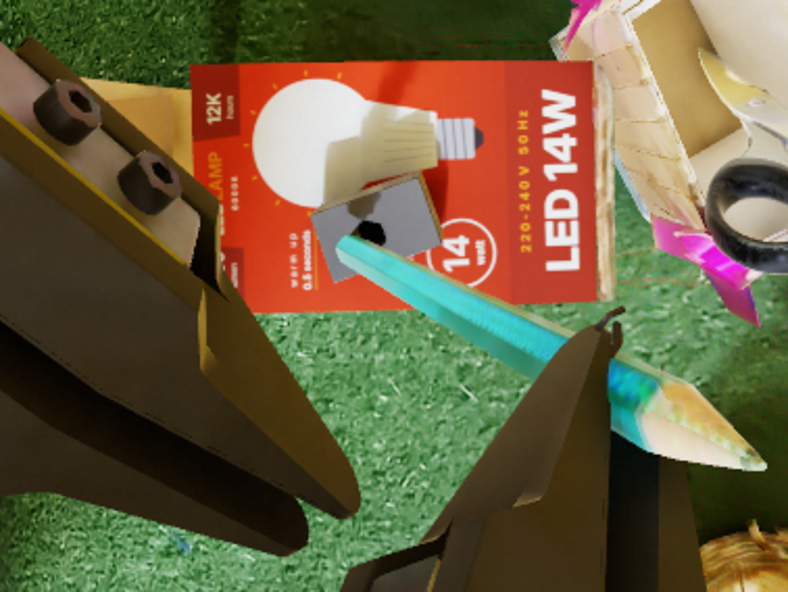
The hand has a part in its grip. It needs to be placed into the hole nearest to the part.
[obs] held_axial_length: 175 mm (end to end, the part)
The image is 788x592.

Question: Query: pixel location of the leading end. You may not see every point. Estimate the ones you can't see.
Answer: (349, 249)
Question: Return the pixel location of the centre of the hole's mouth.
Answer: (368, 237)
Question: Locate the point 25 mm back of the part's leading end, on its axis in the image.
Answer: (371, 260)
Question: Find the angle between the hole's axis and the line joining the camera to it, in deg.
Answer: 9
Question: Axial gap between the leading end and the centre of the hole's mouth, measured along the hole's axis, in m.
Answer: Hard to tell from nearly end-on: roughly 0.0010 to 0.0290 m. A side view would help.
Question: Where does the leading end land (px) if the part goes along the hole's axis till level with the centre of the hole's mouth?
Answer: (354, 241)
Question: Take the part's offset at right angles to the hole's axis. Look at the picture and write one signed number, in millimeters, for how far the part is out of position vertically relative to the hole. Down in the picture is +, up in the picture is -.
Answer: +1.0 mm
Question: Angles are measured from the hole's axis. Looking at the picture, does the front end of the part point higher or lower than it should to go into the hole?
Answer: lower
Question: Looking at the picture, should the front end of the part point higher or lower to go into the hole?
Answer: higher
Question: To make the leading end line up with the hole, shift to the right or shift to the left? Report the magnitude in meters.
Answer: 0.0037 m right
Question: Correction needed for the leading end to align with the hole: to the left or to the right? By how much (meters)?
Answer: 0.0037 m right
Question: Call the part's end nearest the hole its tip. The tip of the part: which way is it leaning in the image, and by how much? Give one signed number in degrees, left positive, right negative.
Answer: 16°
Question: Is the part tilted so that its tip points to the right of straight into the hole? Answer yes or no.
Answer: no
